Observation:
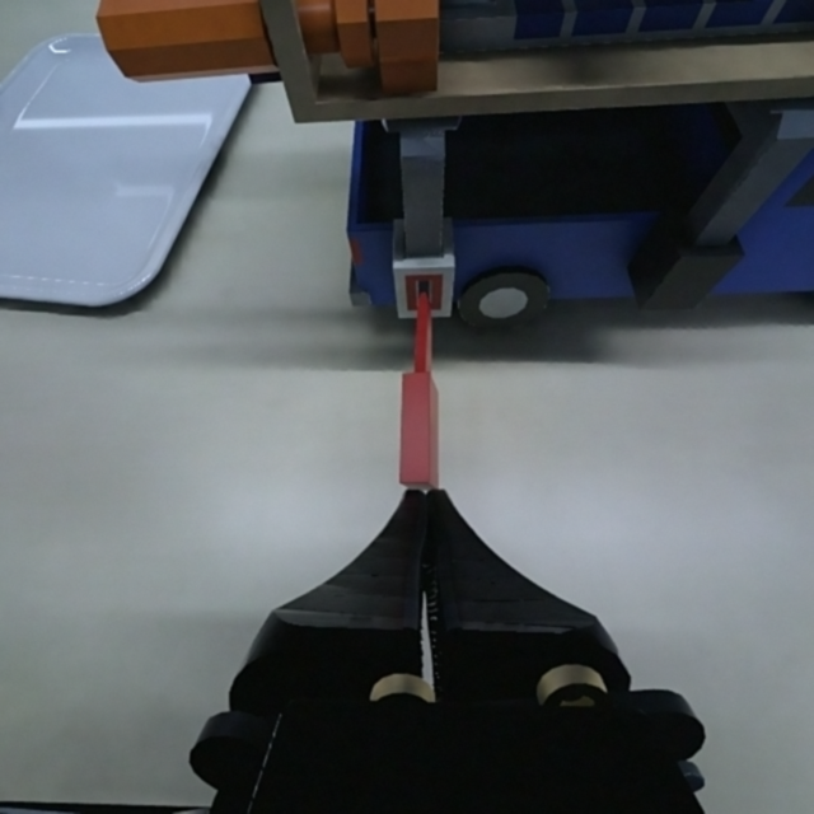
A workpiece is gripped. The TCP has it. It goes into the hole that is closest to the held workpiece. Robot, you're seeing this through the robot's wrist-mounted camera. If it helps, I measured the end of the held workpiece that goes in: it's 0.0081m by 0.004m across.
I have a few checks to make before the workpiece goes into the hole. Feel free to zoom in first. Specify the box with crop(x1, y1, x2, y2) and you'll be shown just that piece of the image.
crop(340, 230, 490, 380)
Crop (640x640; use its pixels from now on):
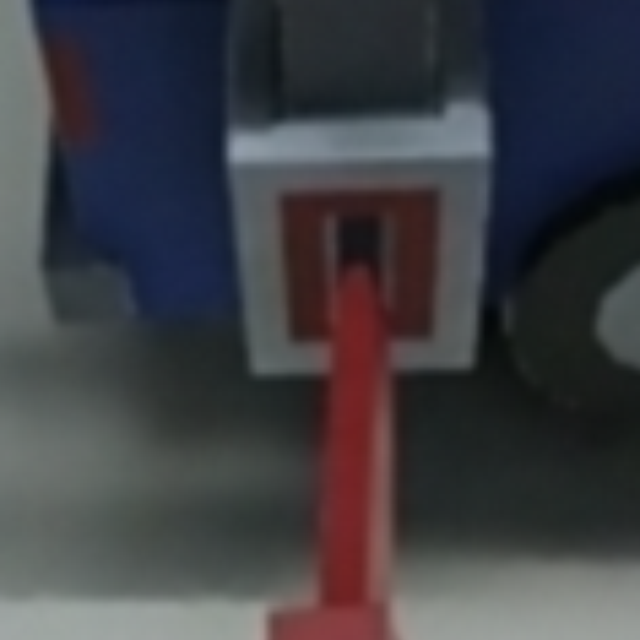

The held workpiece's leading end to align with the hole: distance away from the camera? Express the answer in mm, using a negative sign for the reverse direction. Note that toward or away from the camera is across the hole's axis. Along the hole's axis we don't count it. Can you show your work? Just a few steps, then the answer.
Leading end at (363, 283), hole at (360, 268)
Gap along the axis ≈ 3.8 mm
Pushed straight in, it lands at (362, 249)
Its miss has a component of 18.8 px closer to the camera
Scale that way ≈ 7.23 px/mm
Offset = 18.8 / 7.23 = 2.6 mm
Answer: 2.6

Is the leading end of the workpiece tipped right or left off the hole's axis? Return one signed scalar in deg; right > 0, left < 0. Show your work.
Leading end at (363, 283)
30 mm back along its center line: (360, 593)
If it were straight, that would be at (368, 581)
The difference has a component of 8.5 px left
At about 12.1 px/mm, that's 8.5 / 12.1 = 0.7 mm
Its back end leans asin(0.7 / 30) = 1° that way, so its leading end points right
Answer: 1

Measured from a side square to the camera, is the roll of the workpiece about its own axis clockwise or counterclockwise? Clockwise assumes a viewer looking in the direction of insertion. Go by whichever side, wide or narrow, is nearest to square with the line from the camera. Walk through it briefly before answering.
Across its leading end, its midline runs from (350, 285) to (376, 282)
Square to the camera, that would run from (349, 283) to (376, 283)
So it's rolled about 11° counterclockwise
Answer: Counterclockwise

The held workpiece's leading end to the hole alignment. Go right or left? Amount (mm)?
0.2 mm left

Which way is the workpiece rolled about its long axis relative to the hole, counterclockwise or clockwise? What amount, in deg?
11° counterclockwise

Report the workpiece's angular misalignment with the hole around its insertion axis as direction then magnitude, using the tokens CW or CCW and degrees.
CCW 11
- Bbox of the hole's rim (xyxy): [332, 218, 389, 315]
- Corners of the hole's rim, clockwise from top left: (332, 219), (389, 218), (386, 313), (333, 315)
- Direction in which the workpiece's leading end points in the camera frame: [0.02, -0.95, 0.32]
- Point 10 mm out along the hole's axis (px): (361, 360)
